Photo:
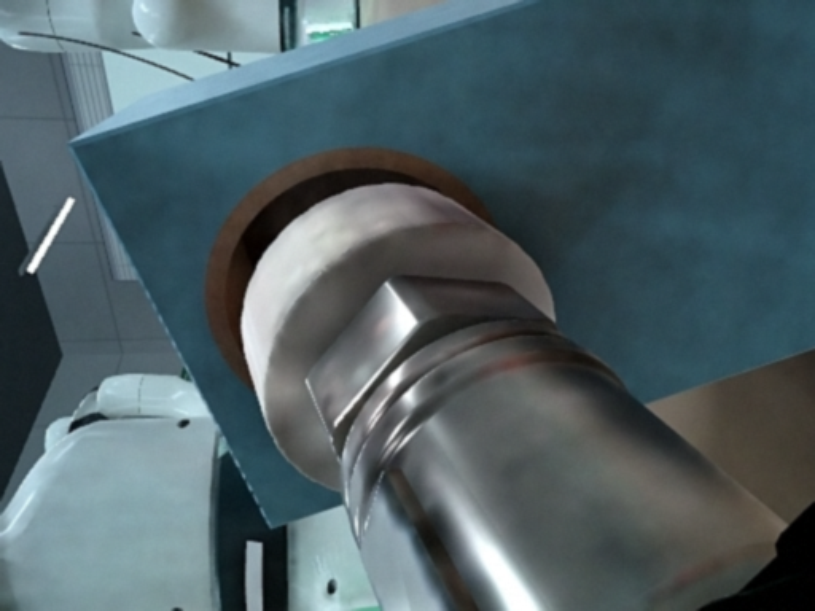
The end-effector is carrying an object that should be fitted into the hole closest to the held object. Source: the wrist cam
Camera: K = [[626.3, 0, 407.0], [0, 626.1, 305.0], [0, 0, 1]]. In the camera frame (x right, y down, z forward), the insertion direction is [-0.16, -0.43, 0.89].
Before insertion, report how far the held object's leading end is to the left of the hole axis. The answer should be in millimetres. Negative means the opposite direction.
-1.9
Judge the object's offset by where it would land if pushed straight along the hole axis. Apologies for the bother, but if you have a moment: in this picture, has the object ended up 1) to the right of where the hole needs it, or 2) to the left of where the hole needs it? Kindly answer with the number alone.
1
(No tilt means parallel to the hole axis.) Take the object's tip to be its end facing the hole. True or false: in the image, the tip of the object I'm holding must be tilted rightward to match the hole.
True
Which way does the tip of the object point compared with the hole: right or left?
Left
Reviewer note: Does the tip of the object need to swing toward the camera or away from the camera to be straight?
The tip needs to swing 4° away from the camera.
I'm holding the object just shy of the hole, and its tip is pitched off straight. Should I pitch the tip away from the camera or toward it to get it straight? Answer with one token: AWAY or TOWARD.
AWAY
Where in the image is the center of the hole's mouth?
(362, 300)
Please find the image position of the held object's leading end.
(378, 314)
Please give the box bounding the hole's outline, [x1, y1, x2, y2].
[225, 167, 490, 410]
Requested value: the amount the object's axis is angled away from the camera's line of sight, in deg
33°
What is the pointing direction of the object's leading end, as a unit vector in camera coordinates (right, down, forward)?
[-0.37, -0.43, 0.83]
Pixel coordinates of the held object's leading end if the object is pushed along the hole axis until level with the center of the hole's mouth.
(374, 299)
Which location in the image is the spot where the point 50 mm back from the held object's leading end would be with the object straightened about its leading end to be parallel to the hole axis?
(444, 555)
